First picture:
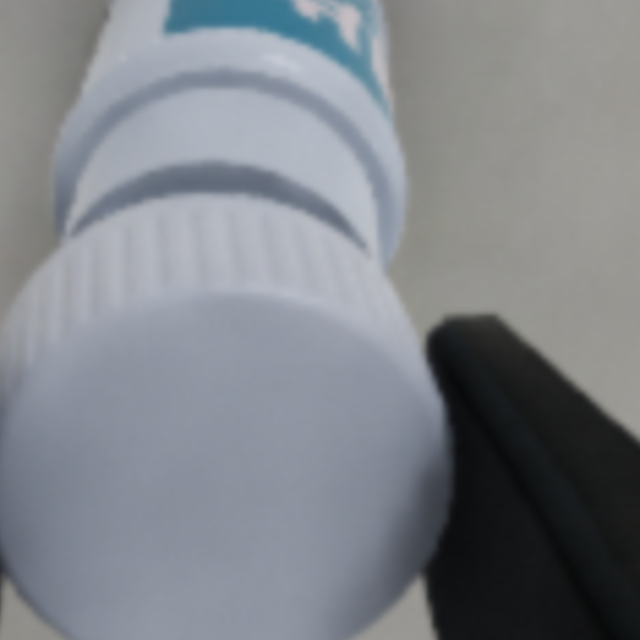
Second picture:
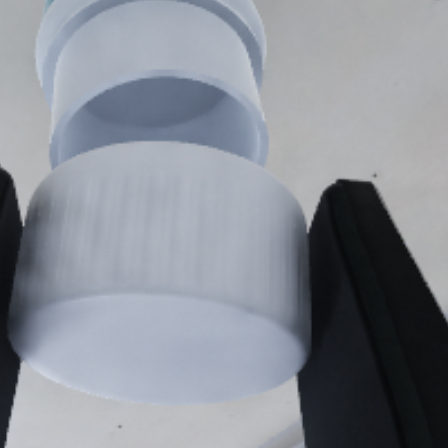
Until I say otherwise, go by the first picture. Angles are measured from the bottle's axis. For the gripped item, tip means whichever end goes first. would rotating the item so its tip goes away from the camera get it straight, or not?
no

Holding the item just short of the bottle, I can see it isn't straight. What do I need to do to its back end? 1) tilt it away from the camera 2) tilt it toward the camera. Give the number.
1

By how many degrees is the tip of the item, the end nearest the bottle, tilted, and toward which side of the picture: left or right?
7° to the left

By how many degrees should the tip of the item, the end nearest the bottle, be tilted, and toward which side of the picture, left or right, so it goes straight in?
7° to the right

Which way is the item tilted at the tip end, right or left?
Left
